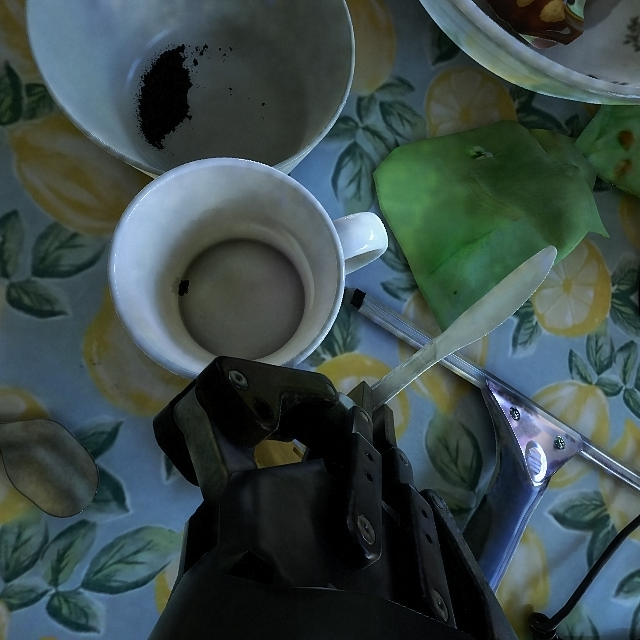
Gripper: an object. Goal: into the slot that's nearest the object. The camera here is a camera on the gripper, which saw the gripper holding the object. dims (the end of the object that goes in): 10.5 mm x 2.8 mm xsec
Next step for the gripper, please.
Roll the object 25° counterclockwise, as seen from its back end. Shift the object 1.8 mm towards the camera. Then push it straight in.
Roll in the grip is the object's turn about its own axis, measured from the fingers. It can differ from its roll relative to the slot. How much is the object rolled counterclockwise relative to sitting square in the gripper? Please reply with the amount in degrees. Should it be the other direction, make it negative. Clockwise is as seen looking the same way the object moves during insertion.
-25
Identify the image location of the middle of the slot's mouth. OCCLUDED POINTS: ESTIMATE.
(300, 455)
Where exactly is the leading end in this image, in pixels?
(304, 452)
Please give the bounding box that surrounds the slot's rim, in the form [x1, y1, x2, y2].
[292, 446, 308, 465]
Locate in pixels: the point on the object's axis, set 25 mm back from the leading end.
(338, 426)
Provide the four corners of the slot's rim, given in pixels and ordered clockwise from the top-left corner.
(294, 446), (308, 461), (307, 465), (292, 450)
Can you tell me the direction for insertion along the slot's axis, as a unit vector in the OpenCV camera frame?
[-0.72, 0.65, 0.25]
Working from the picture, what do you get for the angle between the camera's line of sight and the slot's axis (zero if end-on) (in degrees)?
60°
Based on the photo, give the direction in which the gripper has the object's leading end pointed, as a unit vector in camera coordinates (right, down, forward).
[-0.72, 0.64, 0.25]
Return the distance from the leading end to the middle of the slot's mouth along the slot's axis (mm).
2.2 mm
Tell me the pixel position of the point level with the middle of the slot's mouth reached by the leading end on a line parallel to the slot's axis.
(301, 454)
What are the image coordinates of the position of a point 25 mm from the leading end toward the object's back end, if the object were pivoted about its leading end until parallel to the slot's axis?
(338, 426)
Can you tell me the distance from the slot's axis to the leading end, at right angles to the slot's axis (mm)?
1.8 mm
